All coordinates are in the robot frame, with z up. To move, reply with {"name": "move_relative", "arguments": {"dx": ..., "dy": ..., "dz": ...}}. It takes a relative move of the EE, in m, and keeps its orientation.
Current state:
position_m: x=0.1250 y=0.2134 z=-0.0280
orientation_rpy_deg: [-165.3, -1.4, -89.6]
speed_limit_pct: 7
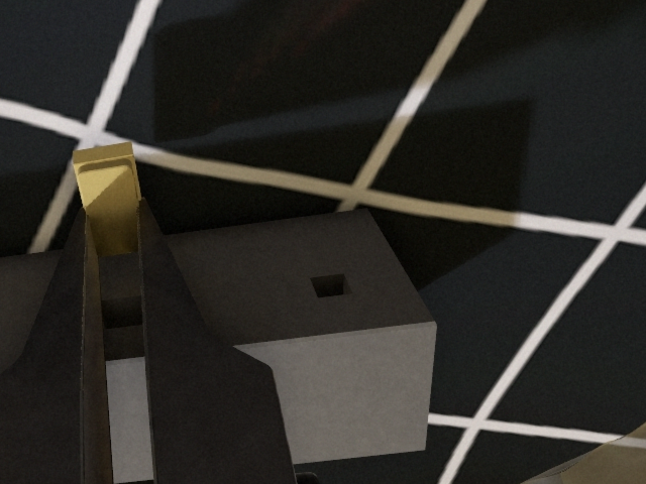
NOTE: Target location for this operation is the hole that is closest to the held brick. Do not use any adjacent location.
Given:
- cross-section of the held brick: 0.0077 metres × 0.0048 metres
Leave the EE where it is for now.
{"name": "move_relative", "arguments": {"dx": 0.0000, "dy": 0.0000, "dz": 0.0000}}
